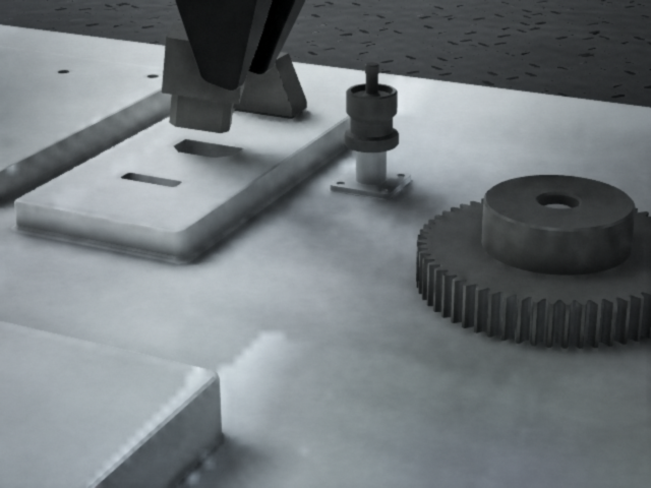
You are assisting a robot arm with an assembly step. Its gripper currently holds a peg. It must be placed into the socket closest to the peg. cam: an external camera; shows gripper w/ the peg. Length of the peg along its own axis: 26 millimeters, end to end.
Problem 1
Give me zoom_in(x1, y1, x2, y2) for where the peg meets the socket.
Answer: zoom_in(130, 40, 270, 180)
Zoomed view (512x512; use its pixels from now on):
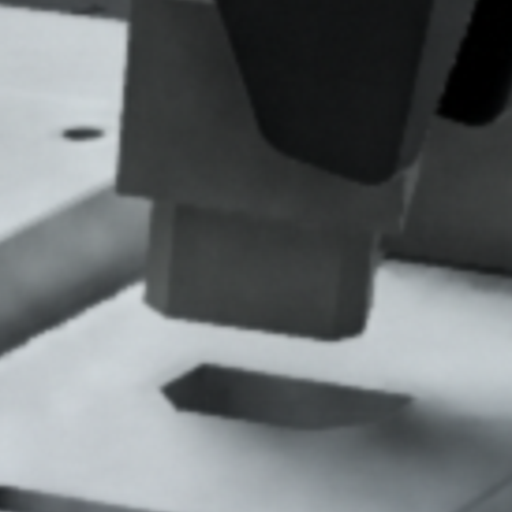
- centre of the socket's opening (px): (277, 398)
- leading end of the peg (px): (256, 308)
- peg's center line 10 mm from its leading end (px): (268, 186)
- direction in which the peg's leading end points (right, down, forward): [-0.13, 0.87, 0.47]
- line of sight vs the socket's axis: 71°
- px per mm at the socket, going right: 13.4
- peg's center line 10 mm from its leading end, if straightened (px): (250, 181)
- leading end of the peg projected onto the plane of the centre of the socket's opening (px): (260, 394)
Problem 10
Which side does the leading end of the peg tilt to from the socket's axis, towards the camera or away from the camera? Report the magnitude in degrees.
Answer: 6° away
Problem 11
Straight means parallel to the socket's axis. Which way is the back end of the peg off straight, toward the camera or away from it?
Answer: Toward the camera, by 6°.
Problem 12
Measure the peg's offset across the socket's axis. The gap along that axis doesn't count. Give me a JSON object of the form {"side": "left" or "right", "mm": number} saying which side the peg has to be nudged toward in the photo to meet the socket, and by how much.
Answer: {"side": "right", "mm": 1.2}
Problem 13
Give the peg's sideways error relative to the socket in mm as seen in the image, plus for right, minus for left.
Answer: -1.2 mm
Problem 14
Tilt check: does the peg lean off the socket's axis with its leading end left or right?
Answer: left
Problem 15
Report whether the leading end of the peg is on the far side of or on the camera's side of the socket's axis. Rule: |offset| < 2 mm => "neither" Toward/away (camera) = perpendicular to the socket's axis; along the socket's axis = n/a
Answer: neither
